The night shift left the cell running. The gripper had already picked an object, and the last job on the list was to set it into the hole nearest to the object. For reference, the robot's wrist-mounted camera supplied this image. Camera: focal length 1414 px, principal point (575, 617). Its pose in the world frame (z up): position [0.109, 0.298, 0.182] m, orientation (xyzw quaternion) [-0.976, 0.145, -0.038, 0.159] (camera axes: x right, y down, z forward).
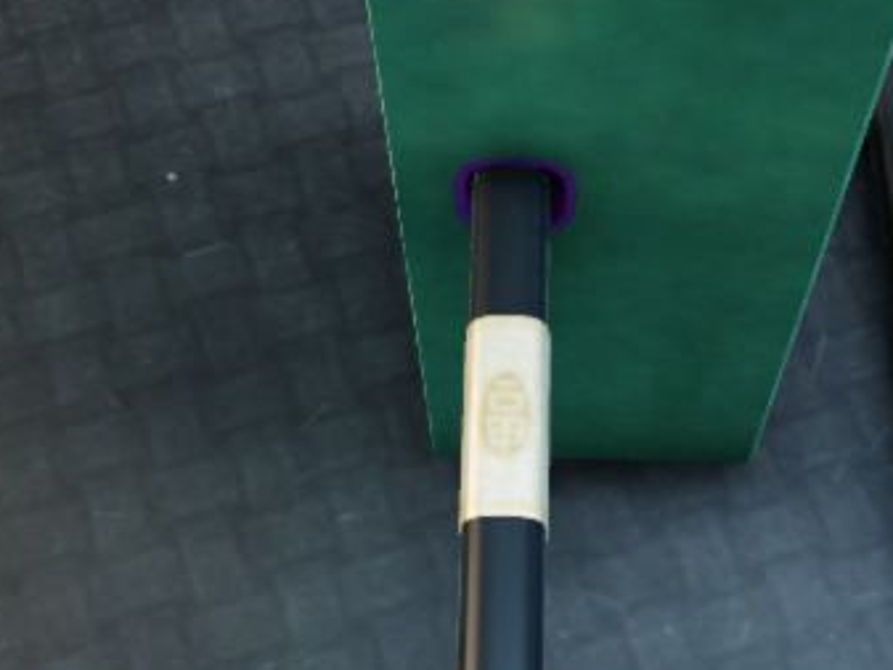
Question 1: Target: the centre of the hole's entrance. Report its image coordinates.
(515, 197)
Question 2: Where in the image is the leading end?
(511, 184)
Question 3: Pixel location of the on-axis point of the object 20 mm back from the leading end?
(507, 364)
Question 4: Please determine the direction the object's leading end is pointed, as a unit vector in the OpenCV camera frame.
[0.00, -0.93, 0.37]
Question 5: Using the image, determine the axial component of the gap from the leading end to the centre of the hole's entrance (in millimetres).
1
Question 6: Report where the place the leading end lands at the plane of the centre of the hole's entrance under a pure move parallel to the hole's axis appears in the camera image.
(511, 176)
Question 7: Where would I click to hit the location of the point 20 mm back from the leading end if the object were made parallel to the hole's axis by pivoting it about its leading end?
(505, 370)
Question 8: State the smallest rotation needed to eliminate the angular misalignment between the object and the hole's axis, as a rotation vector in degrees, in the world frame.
[3, -1, -1]
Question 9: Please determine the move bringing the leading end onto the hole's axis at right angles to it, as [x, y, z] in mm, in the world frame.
[0.3, -0.1, -3.3]
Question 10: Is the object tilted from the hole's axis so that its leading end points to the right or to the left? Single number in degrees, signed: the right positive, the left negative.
-0.6
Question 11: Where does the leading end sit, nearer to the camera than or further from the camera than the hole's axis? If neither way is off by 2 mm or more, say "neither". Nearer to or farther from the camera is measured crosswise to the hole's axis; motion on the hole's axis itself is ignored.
Nearer
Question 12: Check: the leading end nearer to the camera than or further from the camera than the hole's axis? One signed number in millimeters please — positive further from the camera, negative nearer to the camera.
-3
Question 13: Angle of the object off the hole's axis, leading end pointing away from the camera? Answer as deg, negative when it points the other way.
+3.2
